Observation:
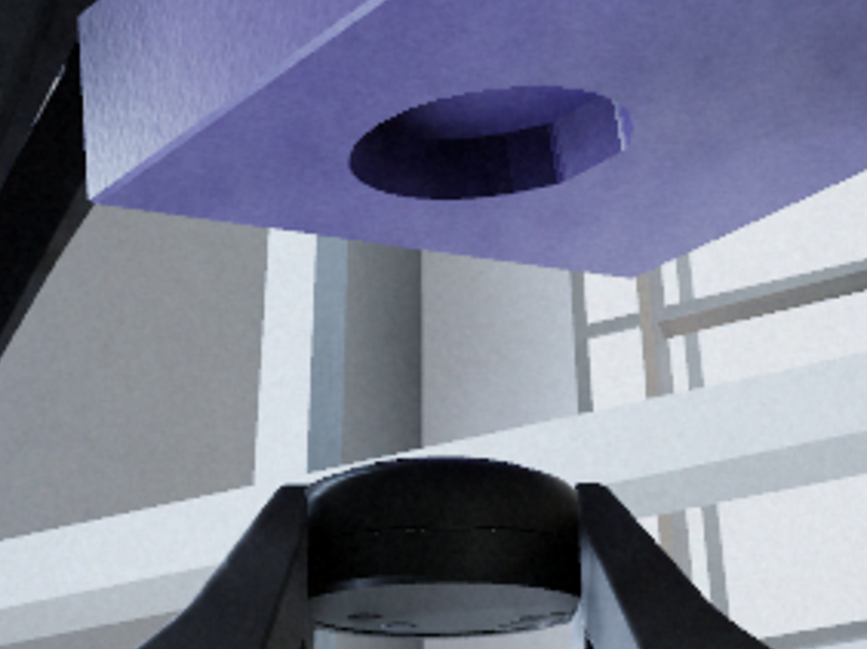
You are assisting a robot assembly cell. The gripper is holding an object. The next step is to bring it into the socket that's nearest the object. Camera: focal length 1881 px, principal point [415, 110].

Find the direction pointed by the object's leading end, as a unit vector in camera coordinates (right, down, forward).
[-0.01, -0.91, 0.42]
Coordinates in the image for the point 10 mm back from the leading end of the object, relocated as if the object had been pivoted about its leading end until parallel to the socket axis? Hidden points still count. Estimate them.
[450, 584]
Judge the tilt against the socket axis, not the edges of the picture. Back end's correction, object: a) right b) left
a
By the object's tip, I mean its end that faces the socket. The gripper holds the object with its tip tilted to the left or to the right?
The tip is tilted to the right.
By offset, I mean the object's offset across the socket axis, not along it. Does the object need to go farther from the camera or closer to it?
Farther from the camera, by 7 mm.
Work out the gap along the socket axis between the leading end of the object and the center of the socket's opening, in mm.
36 mm
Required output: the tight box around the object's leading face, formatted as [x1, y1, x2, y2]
[302, 444, 570, 510]
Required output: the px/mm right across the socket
9.3
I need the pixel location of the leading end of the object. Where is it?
[436, 479]
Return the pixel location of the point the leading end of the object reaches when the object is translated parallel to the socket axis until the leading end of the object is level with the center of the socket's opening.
[392, 134]
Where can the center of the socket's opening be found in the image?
[493, 147]
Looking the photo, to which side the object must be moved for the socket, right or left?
Right
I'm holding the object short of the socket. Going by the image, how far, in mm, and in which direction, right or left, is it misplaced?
10 mm, left
